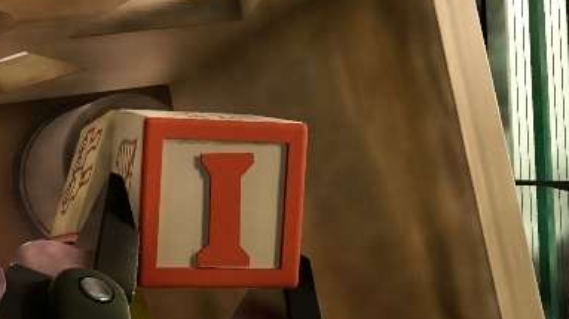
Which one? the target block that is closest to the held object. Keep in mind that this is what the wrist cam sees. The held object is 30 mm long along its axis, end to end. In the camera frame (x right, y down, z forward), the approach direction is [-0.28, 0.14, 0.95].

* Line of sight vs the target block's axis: 19°
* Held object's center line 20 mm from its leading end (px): [207, 197]
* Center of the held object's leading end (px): [181, 183]
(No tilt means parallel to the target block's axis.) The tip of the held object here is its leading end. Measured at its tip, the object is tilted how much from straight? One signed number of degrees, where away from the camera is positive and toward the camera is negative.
+9°
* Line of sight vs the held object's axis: 16°
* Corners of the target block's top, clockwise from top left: [112, 106], [231, 148], [198, 273], [74, 234]
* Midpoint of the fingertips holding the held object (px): [187, 253]
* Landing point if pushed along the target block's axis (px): [154, 191]
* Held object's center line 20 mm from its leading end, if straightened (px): [218, 173]
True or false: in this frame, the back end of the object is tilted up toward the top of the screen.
False
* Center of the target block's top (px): [155, 190]
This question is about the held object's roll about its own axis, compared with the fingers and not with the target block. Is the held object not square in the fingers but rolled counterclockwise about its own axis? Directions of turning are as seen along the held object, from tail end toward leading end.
Yes
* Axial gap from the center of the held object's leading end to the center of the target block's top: 0.018 m
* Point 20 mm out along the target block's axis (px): [186, 181]
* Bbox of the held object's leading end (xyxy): [106, 108, 255, 256]
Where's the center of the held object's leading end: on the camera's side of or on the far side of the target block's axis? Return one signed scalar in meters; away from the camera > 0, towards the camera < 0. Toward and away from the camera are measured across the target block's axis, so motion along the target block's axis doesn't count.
0.000
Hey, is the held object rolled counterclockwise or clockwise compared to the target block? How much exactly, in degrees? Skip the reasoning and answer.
16° counterclockwise
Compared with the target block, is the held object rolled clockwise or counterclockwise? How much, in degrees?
16° counterclockwise
